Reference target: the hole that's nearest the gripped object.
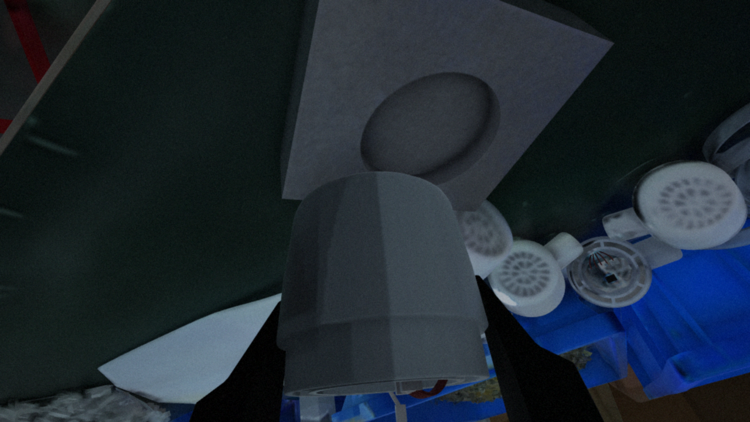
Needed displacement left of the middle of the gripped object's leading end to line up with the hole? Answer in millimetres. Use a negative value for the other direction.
-30.4
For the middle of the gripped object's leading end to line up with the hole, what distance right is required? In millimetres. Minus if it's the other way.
30.4
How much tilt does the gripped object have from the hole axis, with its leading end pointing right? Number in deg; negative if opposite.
9
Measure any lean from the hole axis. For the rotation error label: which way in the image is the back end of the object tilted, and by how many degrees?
Left, 9°
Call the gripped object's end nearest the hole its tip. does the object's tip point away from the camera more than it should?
no
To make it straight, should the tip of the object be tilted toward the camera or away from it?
The tip should be tilted 5° away from the camera.
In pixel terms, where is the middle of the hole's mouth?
(430, 140)
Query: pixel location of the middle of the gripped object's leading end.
(372, 212)
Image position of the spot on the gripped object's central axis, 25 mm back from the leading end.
(378, 280)
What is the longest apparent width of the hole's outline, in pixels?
149
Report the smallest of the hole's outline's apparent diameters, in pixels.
105
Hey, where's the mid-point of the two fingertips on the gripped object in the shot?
(379, 290)
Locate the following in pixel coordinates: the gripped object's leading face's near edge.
(346, 171)
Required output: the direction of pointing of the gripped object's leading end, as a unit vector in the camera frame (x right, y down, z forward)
[-0.07, -0.85, 0.51]
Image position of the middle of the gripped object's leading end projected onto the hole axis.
(457, 195)
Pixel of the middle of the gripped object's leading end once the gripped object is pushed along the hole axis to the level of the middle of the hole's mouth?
(357, 154)
